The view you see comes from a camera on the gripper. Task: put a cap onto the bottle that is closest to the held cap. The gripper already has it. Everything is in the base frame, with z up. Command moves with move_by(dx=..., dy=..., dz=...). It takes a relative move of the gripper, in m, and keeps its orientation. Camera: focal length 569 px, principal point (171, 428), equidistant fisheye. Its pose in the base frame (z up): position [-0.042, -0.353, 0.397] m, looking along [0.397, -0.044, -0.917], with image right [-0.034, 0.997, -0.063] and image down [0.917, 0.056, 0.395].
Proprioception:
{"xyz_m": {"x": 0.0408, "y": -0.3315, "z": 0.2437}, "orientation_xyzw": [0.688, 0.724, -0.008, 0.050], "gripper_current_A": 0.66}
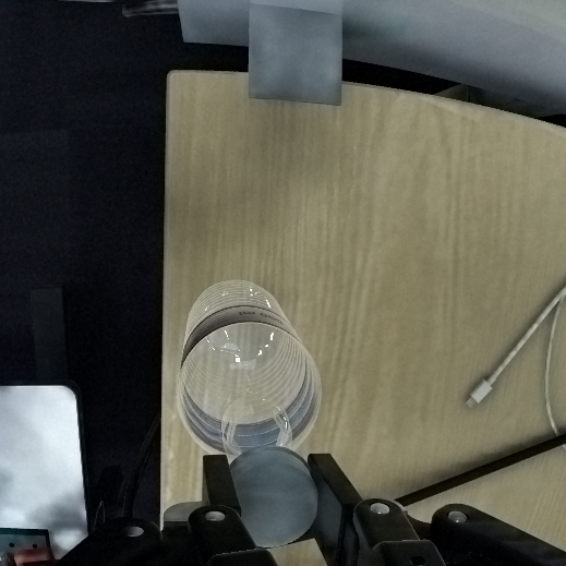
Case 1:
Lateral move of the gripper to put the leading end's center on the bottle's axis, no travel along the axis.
move_by(dx=-0.0002, dy=-0.0001, dz=0.0000)

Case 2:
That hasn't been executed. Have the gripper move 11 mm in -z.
move_by(dx=0.0000, dy=0.0000, dz=-0.0110)

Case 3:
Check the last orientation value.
[0.688, 0.724, -0.008, 0.050]
